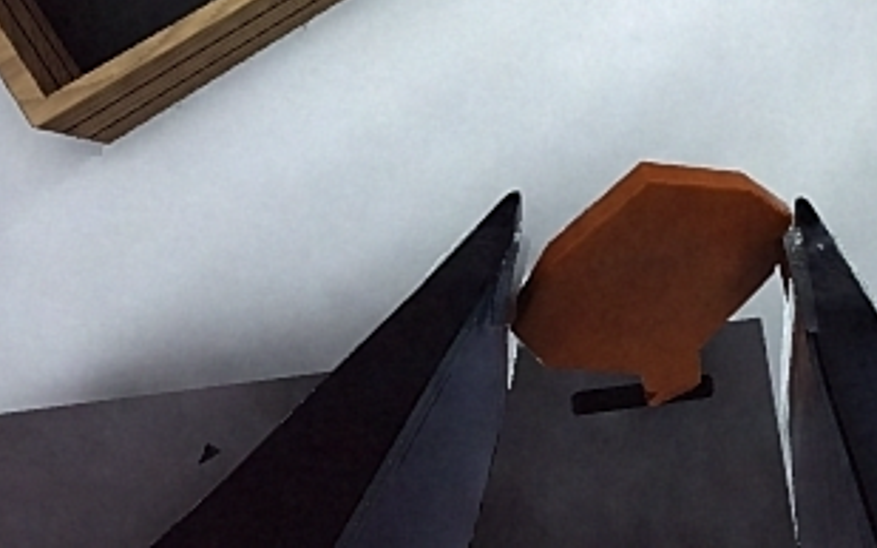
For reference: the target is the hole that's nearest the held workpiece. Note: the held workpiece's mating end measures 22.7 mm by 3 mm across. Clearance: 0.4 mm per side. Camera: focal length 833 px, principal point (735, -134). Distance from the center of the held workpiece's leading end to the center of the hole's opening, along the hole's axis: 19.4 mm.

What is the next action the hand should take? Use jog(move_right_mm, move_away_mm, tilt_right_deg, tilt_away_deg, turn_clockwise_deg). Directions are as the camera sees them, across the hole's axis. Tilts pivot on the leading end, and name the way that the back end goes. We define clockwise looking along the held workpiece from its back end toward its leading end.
jog(-4.5, 10.3, 1, 10, 15)

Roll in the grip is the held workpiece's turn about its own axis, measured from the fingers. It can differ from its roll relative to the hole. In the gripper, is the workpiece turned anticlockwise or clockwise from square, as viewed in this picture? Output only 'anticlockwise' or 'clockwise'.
anticlockwise
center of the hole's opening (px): (642, 394)
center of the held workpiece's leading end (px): (671, 386)
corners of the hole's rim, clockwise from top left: (571, 392), (712, 373), (714, 396), (570, 416)
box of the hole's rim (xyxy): [570, 373, 714, 416]
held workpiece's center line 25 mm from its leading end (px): (662, 312)
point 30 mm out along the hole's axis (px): (630, 280)
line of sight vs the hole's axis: 29°
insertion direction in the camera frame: [0.01, 0.87, 0.49]
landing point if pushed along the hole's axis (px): (677, 457)
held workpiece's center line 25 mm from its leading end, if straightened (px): (663, 277)
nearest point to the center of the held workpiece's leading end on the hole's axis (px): (634, 324)
